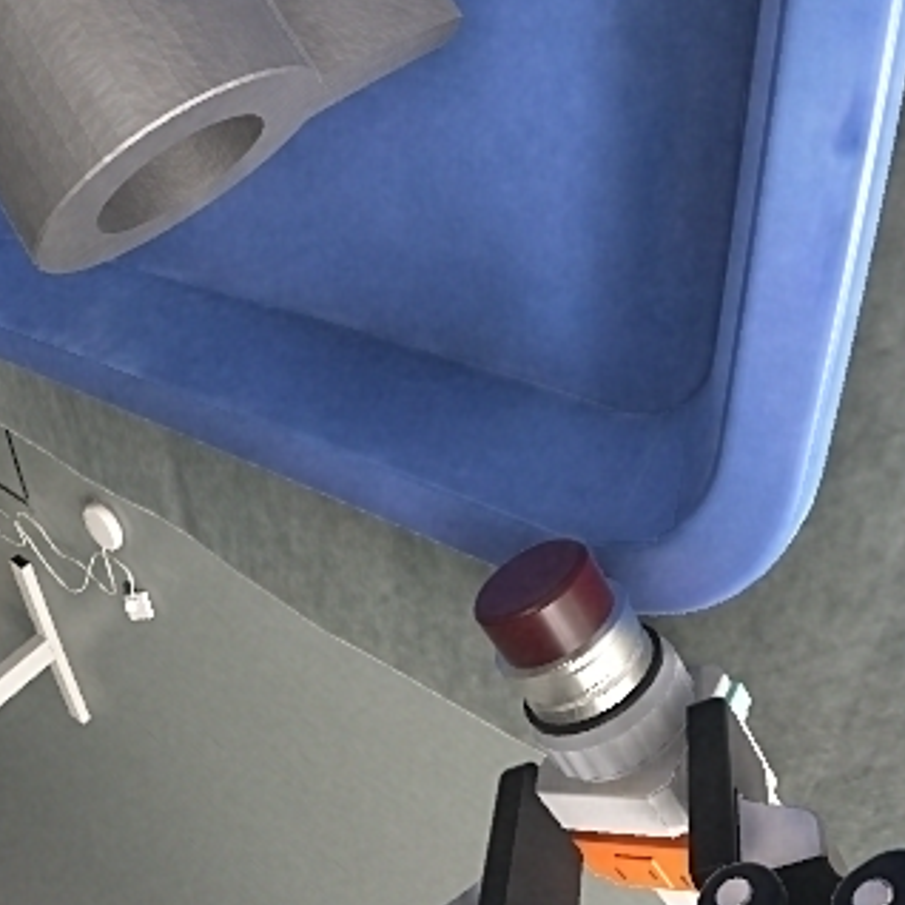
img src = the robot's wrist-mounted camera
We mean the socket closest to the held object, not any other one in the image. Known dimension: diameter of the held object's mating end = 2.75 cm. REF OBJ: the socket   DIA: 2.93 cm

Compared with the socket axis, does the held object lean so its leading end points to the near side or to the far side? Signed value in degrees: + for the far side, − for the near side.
-10.6
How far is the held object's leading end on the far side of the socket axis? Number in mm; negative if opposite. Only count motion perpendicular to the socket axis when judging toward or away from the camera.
1.9
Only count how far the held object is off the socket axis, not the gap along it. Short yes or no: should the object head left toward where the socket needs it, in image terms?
Yes
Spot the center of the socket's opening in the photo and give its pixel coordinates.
(180, 174)
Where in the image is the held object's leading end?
(526, 576)
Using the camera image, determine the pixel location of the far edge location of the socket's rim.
(196, 193)
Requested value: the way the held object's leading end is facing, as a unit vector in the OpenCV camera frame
[-0.46, -0.73, -0.51]
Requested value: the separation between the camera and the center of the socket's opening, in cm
15.4 cm
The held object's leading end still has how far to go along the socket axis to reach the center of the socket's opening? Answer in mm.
81.9 mm
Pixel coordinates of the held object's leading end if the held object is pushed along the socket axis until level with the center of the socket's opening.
(242, 138)
